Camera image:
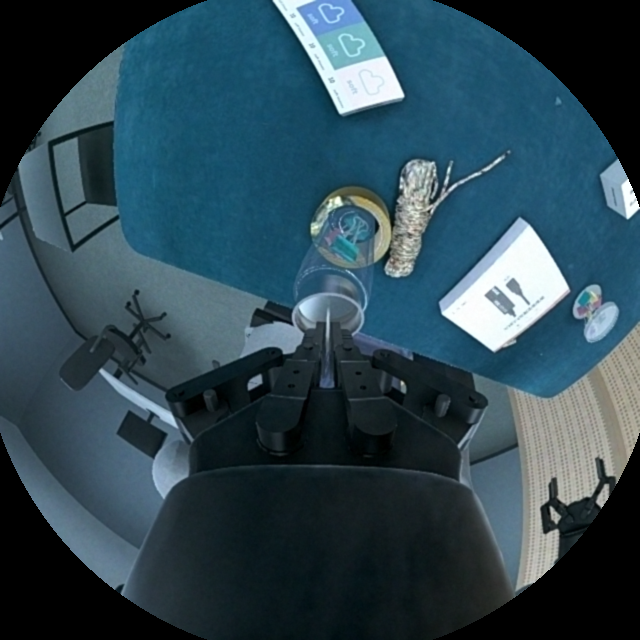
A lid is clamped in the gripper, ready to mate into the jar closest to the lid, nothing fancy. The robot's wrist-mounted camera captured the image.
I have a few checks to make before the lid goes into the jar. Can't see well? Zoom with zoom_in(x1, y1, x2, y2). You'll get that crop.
zoom_in(250, 220, 390, 360)
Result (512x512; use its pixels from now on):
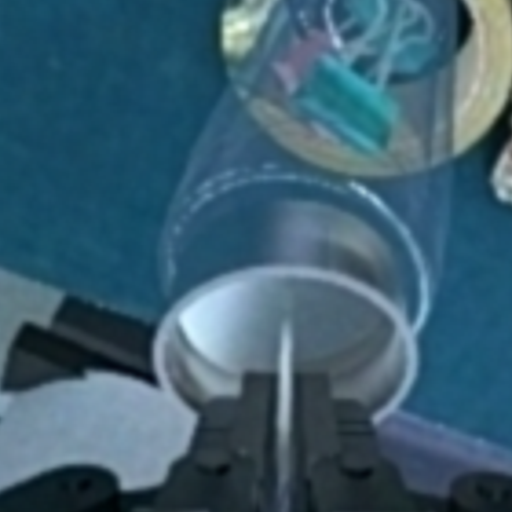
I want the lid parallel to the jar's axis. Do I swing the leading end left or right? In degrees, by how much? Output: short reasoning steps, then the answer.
Leading end at [286, 290]
30 mm back along its center line: [284, 401]
If it were straight, that would be at [257, 391]
The difference has a component of 29.4 px right
At about 5.43 px/mm, that's 29.4 / 5.43 = 5.4 mm
Its tail end leans asin(5.4 / 30) = 10° that way, so its leading end points left
Answer: 10° right
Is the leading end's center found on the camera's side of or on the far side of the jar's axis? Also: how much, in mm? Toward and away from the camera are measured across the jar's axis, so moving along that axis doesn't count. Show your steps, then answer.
Leading end at [286, 290], jar at [292, 287]
Gap along the axis ≈ 6.3 mm
Pushed straight in, it lands at [291, 271]
Its miss has a component of 14.9 px towards the camera
Scale that way ≈ 3.58 px/mm
Offset = 14.9 / 3.58 = 4.2 mm
Answer: 4.2 mm to the camera's side
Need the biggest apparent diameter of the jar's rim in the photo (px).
247
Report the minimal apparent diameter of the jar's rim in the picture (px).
192
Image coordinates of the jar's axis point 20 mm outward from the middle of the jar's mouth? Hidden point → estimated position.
[275, 349]
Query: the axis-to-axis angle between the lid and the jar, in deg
11
